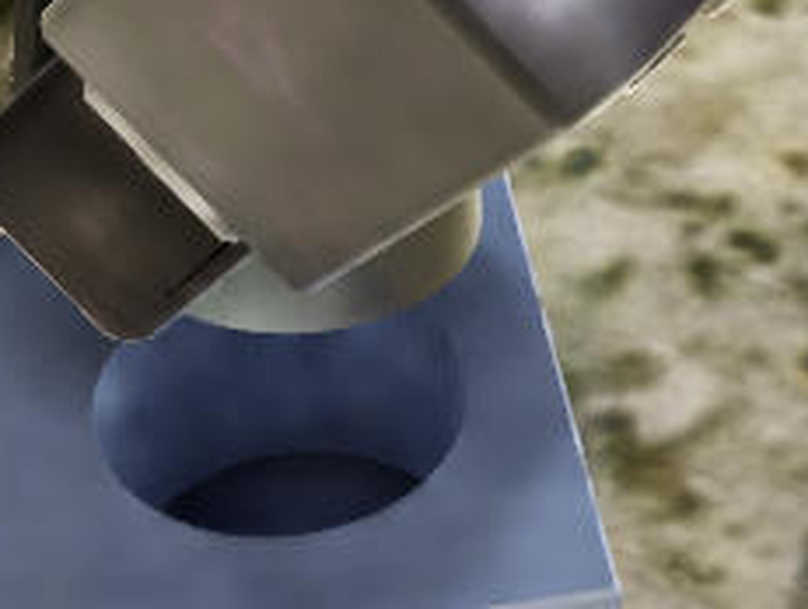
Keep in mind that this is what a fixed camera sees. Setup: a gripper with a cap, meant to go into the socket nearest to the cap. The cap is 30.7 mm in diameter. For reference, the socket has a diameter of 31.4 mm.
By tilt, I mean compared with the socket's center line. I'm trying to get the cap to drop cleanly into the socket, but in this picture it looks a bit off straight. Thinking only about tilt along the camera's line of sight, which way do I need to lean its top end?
Toward the camera
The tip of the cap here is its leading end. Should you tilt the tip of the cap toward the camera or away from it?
away
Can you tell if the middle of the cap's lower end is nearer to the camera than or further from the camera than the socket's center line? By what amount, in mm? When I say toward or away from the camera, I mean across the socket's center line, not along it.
further, 13 mm
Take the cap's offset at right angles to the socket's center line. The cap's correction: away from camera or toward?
Toward the camera.
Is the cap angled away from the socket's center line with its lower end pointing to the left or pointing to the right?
left
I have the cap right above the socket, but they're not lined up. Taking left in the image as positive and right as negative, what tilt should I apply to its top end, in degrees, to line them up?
3°
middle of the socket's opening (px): (280, 399)
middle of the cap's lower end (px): (297, 223)
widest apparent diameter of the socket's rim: 377 px
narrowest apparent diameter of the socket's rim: 265 px
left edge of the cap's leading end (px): (114, 236)
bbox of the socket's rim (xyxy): [92, 269, 467, 536]
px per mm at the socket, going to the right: 12.0
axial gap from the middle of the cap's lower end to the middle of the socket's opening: 8 mm
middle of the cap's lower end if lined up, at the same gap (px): (272, 332)
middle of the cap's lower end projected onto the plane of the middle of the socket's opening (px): (304, 290)
